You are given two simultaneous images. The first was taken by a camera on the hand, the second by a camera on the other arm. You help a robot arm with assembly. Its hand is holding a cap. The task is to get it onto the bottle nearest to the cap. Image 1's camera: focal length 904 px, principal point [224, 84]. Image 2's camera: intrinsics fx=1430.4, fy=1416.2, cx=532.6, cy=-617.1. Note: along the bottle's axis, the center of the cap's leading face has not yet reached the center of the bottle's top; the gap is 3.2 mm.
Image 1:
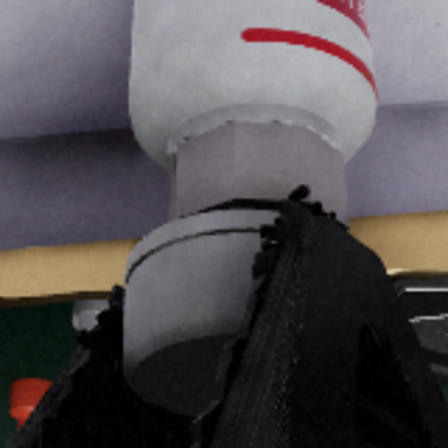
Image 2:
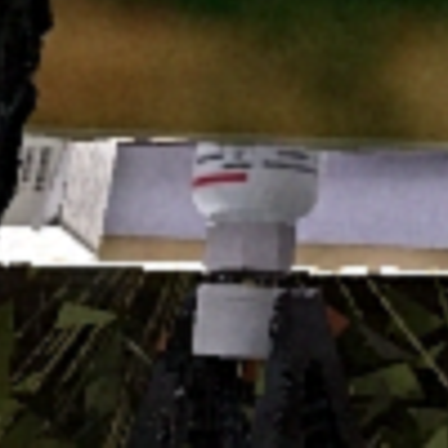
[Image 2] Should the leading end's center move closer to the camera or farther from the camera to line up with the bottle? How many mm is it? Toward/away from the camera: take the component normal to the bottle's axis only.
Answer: farther, 1.5 mm
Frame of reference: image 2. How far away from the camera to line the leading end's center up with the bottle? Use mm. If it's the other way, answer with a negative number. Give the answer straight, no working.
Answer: 1.5
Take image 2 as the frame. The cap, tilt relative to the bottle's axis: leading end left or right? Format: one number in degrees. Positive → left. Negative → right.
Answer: -1
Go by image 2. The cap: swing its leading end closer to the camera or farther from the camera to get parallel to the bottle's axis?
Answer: farther
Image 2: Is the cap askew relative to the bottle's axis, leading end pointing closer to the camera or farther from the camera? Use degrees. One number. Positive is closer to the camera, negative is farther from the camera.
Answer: 5
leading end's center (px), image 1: [238, 267]
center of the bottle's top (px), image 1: [257, 239]
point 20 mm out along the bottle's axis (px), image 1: [263, 392]
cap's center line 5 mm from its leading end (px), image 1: [239, 302]
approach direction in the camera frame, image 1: [-0.01, -0.83, 0.56]
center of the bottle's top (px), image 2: [247, 273]
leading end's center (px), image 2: [255, 287]
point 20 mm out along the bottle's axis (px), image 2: [237, 362]
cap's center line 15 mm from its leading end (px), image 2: [247, 354]
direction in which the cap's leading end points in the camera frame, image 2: [0.04, -0.83, 0.55]
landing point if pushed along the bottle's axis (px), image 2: [257, 273]
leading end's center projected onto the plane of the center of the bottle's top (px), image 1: [238, 245]
